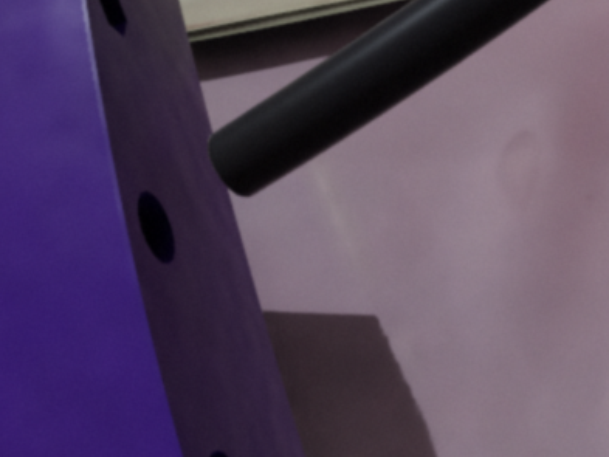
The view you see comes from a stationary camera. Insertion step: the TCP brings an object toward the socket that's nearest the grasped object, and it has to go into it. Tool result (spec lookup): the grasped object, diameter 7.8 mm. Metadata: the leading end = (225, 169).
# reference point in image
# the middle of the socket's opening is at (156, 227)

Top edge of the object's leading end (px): (206, 137)
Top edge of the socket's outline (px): (144, 190)
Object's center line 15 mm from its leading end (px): (343, 94)
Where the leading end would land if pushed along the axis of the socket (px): (121, 204)
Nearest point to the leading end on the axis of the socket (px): (252, 195)
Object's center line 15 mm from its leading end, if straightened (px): (357, 119)
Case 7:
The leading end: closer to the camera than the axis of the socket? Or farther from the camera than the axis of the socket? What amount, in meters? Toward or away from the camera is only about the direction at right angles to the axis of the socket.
0.0077 m closer
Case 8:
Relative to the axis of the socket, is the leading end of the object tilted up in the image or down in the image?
Down
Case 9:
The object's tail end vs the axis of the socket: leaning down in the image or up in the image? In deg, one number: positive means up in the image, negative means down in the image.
+11
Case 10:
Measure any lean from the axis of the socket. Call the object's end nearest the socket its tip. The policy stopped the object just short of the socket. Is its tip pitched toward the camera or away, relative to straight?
Its tip is pitched away from the camera.
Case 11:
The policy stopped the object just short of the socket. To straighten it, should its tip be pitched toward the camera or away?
Its tip should be pitched toward the camera.
